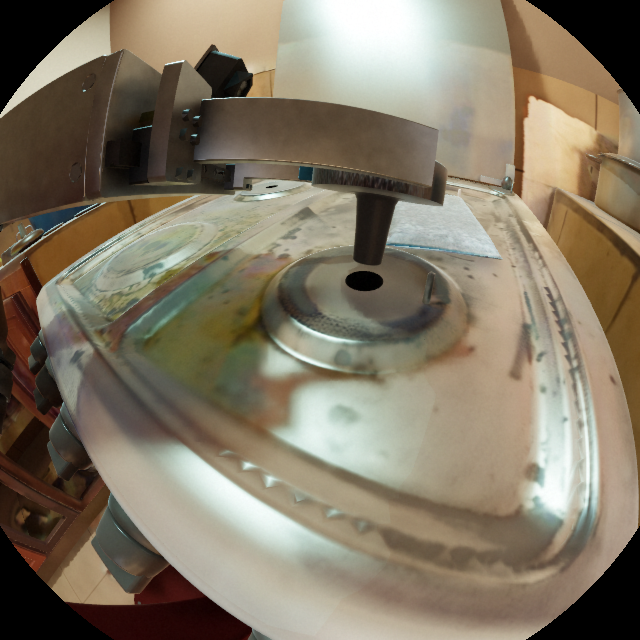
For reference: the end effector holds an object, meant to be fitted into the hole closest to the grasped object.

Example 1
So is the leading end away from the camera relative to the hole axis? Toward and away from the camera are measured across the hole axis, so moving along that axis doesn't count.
No
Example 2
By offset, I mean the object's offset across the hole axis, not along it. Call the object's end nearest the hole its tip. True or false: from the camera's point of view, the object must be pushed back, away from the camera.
True
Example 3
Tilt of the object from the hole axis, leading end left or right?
Left
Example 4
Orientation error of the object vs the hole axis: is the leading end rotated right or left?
Left
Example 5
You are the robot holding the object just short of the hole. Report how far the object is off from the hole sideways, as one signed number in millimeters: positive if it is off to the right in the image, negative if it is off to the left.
+1.3 mm
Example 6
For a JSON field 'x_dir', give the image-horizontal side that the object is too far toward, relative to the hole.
right
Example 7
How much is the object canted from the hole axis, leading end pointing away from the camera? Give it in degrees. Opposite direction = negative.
-16
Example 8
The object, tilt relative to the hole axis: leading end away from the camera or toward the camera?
Toward
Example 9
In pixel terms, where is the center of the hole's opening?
[364, 280]
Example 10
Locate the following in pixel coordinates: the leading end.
[367, 262]
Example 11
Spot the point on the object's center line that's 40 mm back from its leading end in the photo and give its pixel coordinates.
[378, 184]
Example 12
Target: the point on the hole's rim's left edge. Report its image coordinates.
[345, 280]
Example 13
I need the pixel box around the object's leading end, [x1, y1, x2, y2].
[352, 258, 381, 266]
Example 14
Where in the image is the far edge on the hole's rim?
[364, 270]
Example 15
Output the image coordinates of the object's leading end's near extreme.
[367, 265]
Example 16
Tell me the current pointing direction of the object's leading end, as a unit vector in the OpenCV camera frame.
[-0.10, 0.90, 0.43]
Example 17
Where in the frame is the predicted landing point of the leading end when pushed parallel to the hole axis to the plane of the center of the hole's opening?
[366, 285]
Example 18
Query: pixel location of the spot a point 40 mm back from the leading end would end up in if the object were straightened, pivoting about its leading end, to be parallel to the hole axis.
[366, 184]
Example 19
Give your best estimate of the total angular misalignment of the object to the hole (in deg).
18 deg
